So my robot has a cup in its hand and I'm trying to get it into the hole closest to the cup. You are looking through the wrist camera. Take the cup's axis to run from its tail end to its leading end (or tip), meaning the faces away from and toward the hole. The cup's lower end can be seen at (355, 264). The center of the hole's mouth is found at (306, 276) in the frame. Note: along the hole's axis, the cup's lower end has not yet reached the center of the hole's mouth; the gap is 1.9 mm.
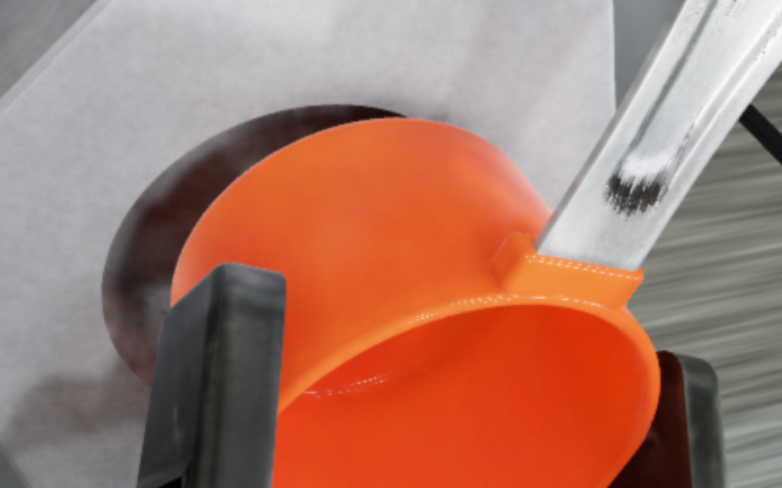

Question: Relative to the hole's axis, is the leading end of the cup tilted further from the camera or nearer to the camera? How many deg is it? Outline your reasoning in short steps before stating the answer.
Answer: Leading end at (355, 264)
30 mm back along its center line: (432, 433)
If it were straight, that would be at (431, 426)
The difference has a component of 7.9 px further from the camera
At about 5.32 px/mm, that's 7.9 / 5.32 = 1.5 mm
Its tail end leans asin(1.5 / 30) = 3° that way, so its leading end points nearer to the camera
So: 3° nearer

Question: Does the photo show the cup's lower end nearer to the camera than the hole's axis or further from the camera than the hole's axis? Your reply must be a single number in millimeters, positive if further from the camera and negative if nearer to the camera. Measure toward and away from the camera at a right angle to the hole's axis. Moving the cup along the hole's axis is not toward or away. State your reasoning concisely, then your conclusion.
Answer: Leading end at (355, 264), hole at (306, 276)
Gap along the axis ≈ 1.9 mm
Pushed straight in, it lands at (351, 256)
Its miss has a component of 0.5 px nearer to the camera
Scale that way ≈ 5.39 px/mm
Offset = 0.5 / 5.39 = 0.1 mm
So: -0.1

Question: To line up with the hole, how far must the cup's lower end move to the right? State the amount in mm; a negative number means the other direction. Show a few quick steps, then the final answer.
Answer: Leading end at (355, 264), hole at (306, 276)
Gap along the axis ≈ 1.9 mm
Pushed straight in, it lands at (351, 256)
Its miss has a component of 49.8 px to the right
Scale that way ≈ 7.37 px/mm
Offset = 49.8 / 7.37 = 6.8 mm
So: -6.8
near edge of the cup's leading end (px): (300, 130)
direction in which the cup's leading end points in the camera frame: [-0.34, -0.64, 0.69]
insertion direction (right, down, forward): [-0.33, -0.60, 0.73]
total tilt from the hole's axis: 3°
